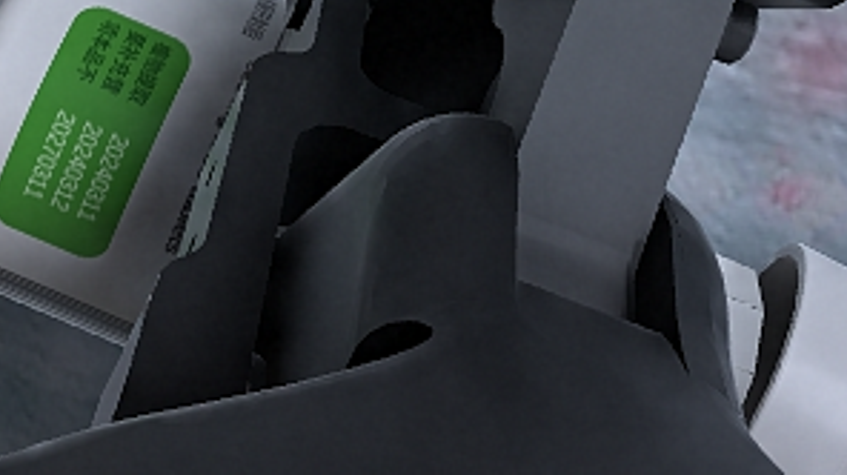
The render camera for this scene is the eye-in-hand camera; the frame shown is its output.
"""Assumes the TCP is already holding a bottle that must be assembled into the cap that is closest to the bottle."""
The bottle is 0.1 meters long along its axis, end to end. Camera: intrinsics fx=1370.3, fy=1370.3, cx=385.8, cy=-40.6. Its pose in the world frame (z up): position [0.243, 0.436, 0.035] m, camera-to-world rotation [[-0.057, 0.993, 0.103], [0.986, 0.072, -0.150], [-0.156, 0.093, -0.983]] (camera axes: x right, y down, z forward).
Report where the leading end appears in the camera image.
[700, 378]
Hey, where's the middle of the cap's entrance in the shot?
[735, 373]
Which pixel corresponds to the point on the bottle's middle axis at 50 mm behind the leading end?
[353, 229]
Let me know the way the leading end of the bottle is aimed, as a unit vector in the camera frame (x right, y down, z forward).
[0.91, 0.40, 0.04]
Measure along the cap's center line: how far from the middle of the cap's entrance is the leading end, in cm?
0.34 cm
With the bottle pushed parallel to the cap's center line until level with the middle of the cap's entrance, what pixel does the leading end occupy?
[724, 391]
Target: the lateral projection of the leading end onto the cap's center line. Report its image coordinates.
[711, 360]
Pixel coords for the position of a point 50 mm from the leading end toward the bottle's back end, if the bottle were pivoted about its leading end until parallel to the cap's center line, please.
[364, 202]
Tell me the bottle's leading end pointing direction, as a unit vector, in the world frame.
[0.35, 0.92, -0.15]
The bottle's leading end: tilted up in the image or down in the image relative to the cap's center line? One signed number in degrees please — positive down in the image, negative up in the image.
-4
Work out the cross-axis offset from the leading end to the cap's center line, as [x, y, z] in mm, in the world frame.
[-2.8, 1.1, 0.4]
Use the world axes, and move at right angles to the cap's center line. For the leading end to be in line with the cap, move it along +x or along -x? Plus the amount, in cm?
-x, 0.28 cm
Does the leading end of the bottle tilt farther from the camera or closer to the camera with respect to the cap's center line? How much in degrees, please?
farther, 8 deg
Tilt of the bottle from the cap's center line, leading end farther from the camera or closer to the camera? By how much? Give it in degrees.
farther, 8 deg
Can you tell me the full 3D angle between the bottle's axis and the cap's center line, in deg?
9 deg
